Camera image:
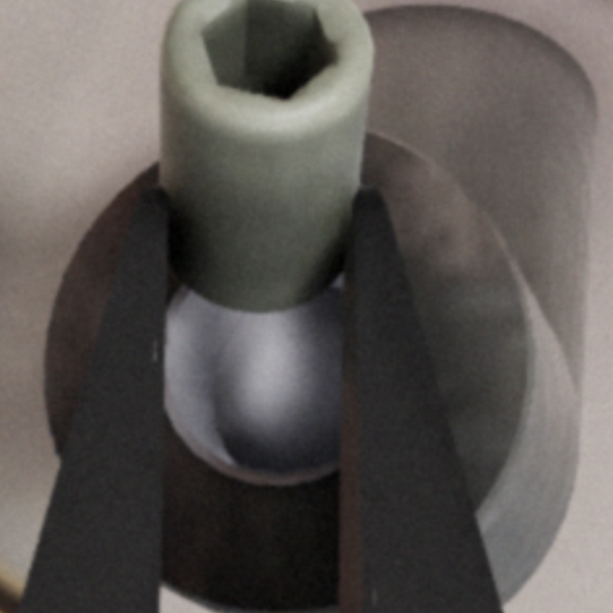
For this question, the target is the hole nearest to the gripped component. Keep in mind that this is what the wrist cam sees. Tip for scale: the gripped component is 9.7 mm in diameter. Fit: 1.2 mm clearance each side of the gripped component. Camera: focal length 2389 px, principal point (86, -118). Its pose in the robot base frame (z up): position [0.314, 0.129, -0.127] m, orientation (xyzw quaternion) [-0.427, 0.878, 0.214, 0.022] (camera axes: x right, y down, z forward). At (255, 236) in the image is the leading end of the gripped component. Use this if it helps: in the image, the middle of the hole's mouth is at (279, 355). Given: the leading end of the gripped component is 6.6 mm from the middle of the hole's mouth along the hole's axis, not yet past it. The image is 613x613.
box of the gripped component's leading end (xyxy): [159, 156, 352, 321]
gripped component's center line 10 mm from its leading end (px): (262, 123)

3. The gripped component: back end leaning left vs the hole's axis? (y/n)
no

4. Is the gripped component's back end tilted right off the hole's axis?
yes
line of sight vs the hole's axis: 17 degrees
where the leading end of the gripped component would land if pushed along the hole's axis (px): (284, 268)

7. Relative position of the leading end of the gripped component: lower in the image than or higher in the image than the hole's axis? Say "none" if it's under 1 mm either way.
higher

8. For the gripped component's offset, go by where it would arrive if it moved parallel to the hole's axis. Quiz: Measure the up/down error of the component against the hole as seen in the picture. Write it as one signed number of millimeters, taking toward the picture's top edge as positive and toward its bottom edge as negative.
+5 mm

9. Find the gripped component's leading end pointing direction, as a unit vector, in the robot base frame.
[-0.62, 0.64, -0.46]

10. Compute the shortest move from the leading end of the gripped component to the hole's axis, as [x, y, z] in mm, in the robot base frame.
[-2.8, 2.0, 3.2]
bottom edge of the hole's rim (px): (283, 474)
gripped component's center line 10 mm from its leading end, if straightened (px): (207, 182)
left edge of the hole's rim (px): (166, 363)

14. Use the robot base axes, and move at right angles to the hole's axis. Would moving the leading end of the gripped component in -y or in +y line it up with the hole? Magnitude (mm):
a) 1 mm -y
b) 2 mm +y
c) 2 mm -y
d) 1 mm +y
b

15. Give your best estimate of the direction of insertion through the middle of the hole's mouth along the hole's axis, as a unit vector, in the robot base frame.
[-0.60, 0.34, -0.72]
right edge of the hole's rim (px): (395, 348)
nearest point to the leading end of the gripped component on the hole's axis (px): (250, 328)

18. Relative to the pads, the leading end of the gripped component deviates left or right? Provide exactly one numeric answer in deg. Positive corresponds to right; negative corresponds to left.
1
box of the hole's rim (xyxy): [166, 242, 395, 474]

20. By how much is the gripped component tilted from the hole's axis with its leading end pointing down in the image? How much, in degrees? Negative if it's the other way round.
17

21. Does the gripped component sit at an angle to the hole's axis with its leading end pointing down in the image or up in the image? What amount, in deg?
17 degrees down
